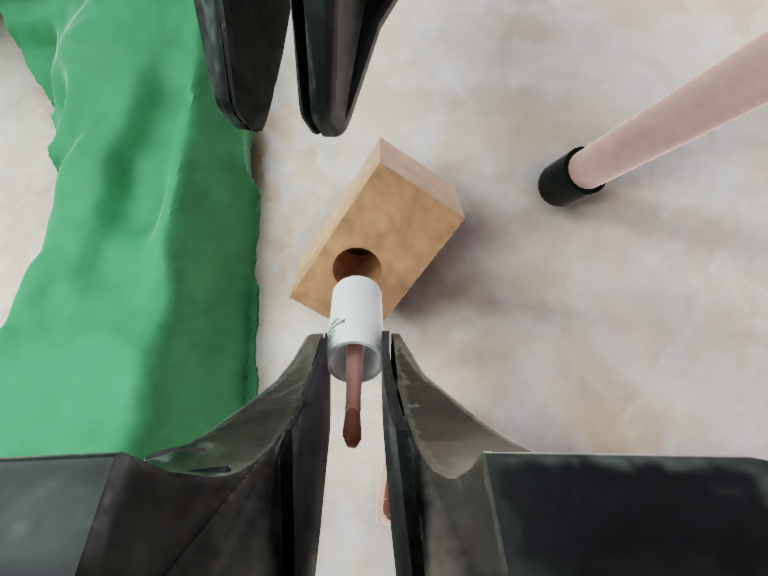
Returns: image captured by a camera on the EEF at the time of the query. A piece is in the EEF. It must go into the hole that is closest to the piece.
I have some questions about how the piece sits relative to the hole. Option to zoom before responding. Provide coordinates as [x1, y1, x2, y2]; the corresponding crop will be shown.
[260, 180, 530, 450]
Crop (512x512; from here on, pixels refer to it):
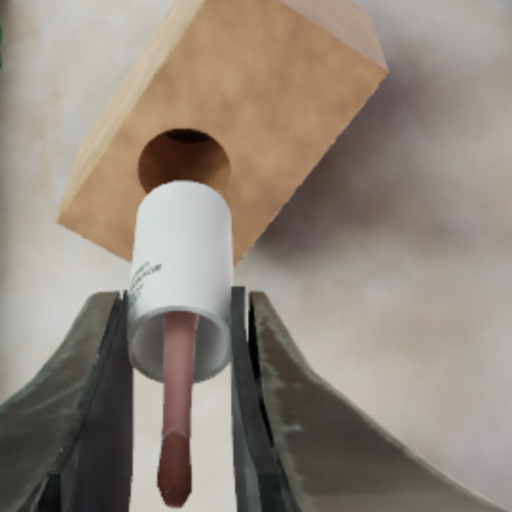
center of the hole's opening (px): (184,170)

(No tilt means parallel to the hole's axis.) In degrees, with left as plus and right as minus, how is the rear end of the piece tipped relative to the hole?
-2°
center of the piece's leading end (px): (184,217)

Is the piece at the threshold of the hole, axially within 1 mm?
no
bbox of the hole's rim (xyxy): [137, 128, 230, 211]

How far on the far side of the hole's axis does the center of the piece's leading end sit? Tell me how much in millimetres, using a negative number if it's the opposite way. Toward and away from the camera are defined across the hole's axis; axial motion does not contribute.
-4

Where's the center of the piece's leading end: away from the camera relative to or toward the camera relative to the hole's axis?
toward

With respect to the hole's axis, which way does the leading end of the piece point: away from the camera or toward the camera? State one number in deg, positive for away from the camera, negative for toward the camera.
-6

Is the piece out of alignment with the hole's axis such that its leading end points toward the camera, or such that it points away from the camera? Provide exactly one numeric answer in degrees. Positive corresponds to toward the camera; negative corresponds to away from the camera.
6
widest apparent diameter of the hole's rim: 93 px
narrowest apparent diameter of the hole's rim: 82 px
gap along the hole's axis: 24 mm
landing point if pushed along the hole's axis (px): (190,153)
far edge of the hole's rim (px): (180,211)
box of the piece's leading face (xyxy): [137, 178, 230, 254]
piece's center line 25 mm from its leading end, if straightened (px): (176,303)
